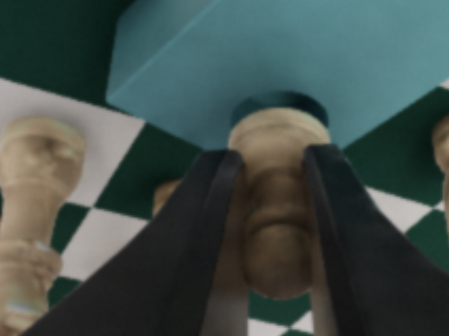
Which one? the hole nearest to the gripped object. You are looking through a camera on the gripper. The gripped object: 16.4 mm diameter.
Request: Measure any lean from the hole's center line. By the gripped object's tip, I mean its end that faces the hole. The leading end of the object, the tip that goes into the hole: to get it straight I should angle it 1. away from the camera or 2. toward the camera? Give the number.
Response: 2

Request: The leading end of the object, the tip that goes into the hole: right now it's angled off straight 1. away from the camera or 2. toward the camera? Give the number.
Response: 1
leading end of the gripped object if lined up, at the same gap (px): x=280, y=168
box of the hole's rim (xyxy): [230, 90, 328, 152]
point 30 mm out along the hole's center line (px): x=282, y=277
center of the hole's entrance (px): x=279, y=122
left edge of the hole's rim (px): x=230, y=123
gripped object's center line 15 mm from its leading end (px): x=280, y=215
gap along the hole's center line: 9.7 mm
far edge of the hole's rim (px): x=279, y=152

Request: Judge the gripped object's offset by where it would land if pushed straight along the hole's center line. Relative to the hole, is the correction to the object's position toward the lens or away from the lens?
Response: Away from the lens
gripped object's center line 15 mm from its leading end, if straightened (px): x=280, y=224
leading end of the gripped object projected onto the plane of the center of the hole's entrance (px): x=278, y=98
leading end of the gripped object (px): x=279, y=144
